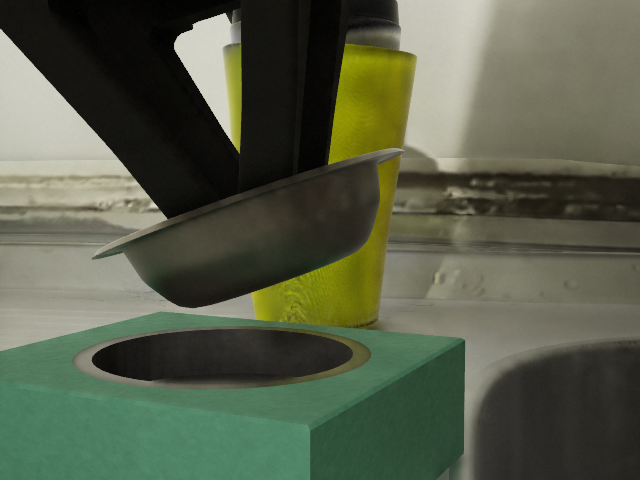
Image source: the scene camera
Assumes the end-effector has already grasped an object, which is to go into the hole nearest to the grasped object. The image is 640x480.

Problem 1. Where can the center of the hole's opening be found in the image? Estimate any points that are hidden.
(224, 352)
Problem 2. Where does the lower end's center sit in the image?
(276, 280)
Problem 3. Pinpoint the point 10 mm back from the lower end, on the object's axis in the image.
(261, 235)
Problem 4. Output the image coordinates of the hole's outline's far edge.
(227, 329)
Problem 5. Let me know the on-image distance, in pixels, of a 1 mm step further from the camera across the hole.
1.0
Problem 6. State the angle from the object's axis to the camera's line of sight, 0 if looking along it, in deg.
88
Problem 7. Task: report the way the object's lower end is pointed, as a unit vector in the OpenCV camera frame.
[0.33, 0.94, 0.02]
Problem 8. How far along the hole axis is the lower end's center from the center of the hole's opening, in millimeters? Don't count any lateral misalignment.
15.2 mm
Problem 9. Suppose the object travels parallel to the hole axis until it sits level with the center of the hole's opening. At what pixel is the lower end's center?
(277, 350)
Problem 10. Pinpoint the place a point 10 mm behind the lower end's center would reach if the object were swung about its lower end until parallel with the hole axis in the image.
(276, 233)
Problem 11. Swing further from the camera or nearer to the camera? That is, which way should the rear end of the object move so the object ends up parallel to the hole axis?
nearer
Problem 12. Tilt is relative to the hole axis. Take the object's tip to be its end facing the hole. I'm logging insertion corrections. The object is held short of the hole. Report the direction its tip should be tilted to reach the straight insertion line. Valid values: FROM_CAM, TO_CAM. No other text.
FROM_CAM
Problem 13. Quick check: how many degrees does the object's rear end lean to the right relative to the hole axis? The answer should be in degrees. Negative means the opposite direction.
-19
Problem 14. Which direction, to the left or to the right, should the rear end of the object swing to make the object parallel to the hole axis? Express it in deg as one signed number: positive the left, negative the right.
-19
